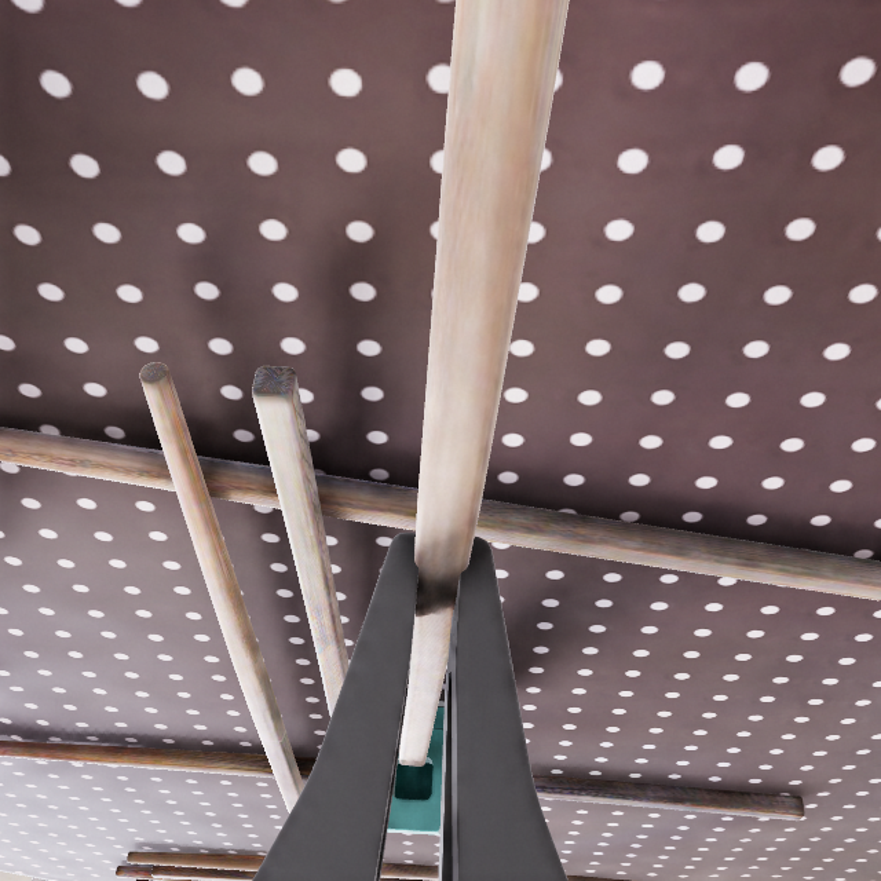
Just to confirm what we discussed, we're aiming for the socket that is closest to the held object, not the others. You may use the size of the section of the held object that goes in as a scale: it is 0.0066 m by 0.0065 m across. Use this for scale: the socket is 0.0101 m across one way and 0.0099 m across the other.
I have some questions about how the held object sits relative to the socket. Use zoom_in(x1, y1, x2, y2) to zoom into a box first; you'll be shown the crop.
zoom_in(310, 650, 480, 820)
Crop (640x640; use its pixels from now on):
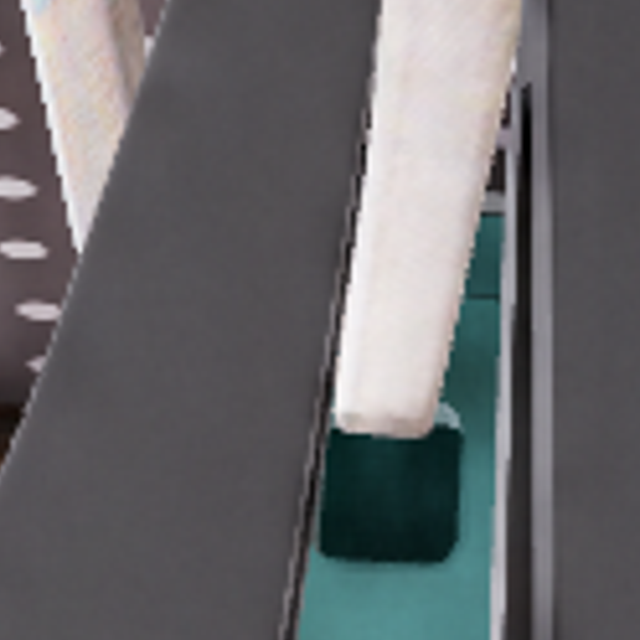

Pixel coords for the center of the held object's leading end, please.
[386, 385]

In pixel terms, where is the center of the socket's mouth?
[383, 479]

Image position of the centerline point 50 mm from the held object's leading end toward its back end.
[409, 208]

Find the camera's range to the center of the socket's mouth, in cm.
25.7 cm

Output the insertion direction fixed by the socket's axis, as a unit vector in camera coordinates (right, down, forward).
[0.01, 0.39, 0.92]

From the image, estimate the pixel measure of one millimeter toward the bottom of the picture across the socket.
16.3

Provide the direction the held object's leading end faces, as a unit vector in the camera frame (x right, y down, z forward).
[-0.05, 0.46, 0.88]

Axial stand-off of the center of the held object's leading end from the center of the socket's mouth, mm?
Hard to tell from nearly end-on: roughly 0 to 24 mm. A side view would settle it.

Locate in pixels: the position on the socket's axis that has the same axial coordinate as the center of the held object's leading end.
[383, 478]

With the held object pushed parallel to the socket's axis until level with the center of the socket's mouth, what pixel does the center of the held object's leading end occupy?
[387, 388]

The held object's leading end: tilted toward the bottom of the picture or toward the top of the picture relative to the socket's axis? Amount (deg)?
Down, 5°

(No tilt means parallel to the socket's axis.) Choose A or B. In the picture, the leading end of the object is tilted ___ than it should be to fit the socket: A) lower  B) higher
A

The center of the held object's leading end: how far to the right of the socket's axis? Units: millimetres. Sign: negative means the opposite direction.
0.2

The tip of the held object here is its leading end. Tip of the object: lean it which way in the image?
Right

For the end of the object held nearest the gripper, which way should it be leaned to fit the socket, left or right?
left

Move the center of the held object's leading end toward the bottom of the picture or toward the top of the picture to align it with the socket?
Down

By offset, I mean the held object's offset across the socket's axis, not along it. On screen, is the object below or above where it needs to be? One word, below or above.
above
